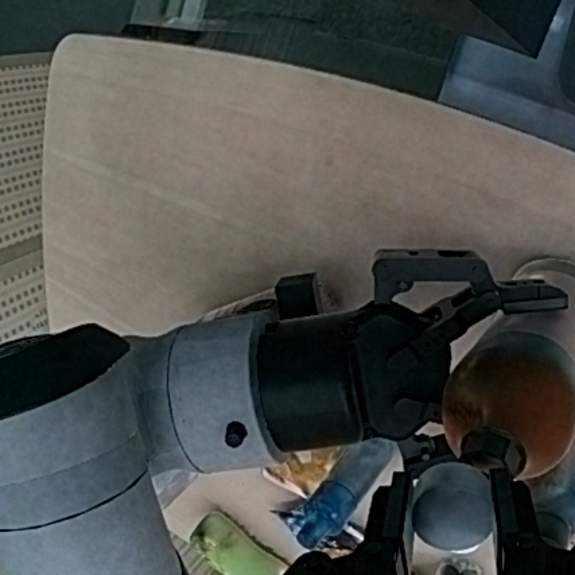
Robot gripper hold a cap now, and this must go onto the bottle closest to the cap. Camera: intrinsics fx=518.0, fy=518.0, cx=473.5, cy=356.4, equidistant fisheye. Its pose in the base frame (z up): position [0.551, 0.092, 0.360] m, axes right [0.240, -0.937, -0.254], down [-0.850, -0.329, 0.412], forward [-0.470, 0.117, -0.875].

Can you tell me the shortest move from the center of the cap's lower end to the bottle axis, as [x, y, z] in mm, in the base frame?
[3.7, -8.2, 0.0]
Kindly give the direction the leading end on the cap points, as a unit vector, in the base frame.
[-0.11, 0.27, -0.96]
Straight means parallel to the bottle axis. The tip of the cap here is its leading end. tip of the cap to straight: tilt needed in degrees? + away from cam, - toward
-8°
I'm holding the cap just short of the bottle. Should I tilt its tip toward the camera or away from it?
Toward the camera.
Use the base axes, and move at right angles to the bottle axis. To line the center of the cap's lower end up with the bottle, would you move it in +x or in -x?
+x
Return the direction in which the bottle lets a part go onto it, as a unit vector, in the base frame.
[0.00, 0.00, -1.00]
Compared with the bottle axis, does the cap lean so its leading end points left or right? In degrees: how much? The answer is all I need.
Left, 15 degrees
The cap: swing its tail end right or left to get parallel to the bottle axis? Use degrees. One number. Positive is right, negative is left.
-15
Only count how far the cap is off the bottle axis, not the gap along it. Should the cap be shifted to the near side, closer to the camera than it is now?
Yes
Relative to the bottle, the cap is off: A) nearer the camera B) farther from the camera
B
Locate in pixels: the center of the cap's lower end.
[453, 493]
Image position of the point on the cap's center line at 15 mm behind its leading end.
[453, 518]
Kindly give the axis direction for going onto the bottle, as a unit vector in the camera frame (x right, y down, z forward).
[0.25, -0.41, 0.88]
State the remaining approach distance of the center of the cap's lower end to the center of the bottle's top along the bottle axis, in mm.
11.7 mm
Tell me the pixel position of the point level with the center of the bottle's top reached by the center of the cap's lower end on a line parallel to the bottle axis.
[461, 474]
